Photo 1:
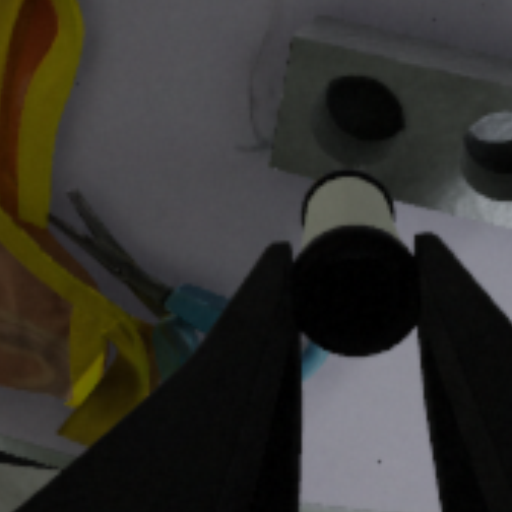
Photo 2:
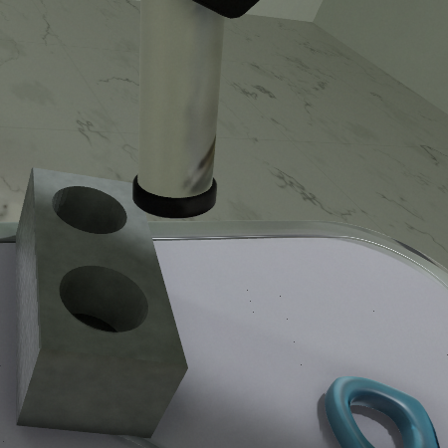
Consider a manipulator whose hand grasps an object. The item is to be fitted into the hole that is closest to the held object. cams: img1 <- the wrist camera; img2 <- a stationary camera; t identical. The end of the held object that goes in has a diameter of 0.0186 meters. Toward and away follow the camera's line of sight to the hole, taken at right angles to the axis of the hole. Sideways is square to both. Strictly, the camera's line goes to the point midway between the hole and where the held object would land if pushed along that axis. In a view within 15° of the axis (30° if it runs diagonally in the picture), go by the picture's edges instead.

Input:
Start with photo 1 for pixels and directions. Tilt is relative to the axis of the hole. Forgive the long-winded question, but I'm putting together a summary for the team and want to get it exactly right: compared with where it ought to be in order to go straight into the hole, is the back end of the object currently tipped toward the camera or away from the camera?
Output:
Toward
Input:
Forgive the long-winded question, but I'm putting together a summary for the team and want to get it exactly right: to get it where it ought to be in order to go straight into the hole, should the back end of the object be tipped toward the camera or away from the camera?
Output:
Away
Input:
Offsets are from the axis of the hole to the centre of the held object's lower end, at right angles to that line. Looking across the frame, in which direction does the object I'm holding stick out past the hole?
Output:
To the right.
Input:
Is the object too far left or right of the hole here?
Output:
right
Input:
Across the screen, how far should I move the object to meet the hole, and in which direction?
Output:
7.6 mm to the left
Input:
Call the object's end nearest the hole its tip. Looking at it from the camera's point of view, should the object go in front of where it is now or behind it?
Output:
front
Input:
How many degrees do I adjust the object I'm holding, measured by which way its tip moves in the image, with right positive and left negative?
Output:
4°
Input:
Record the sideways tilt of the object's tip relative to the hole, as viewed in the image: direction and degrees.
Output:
Left, 4°
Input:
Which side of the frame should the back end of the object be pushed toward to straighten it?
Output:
Left
